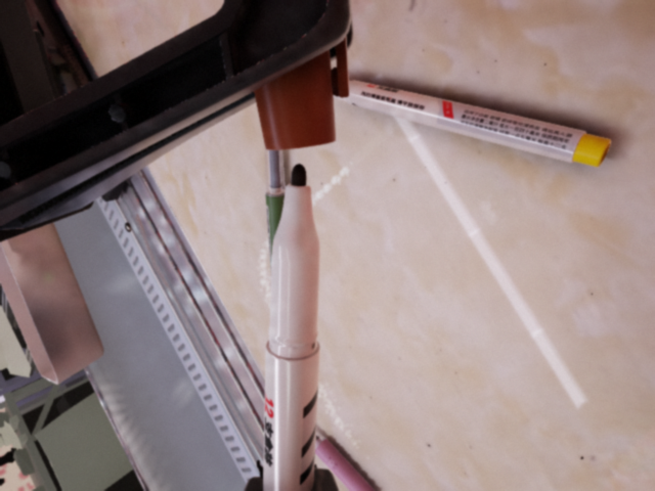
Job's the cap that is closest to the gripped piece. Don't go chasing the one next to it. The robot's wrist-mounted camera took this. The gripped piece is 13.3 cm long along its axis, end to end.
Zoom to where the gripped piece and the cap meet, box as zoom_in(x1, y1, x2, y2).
zoom_in(150, 100, 410, 360)
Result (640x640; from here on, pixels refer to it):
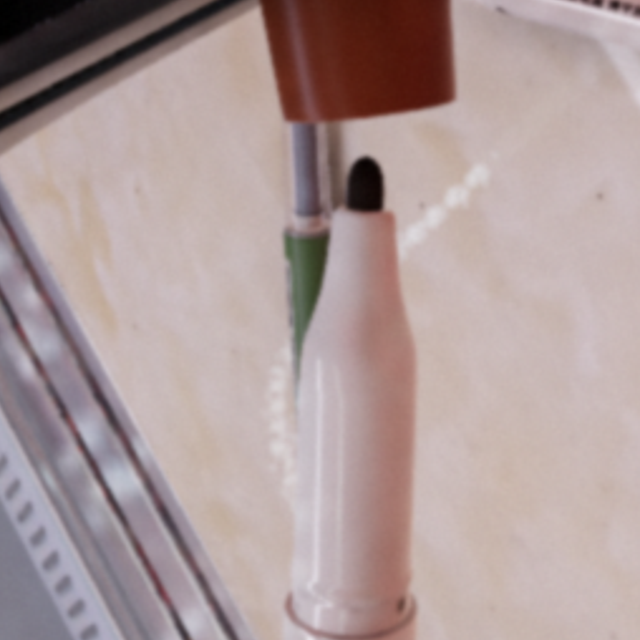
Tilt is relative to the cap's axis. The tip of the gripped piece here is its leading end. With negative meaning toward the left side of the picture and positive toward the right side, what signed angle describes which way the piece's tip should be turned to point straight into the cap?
-10°
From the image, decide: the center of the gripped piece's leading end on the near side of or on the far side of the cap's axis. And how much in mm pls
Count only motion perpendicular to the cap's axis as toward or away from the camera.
Unclear from this view: somewhere between 4.0 mm to the near side and 6.0 mm to the far side. I'd look again from closer, or from another side.
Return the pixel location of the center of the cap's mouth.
(370, 111)
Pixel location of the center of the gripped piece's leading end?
(366, 156)
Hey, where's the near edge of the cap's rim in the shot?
(371, 116)
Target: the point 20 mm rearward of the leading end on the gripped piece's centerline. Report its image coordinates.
(356, 442)
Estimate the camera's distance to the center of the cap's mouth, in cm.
6.5 cm
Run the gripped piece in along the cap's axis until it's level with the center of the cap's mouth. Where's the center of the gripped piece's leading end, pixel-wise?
(360, 109)
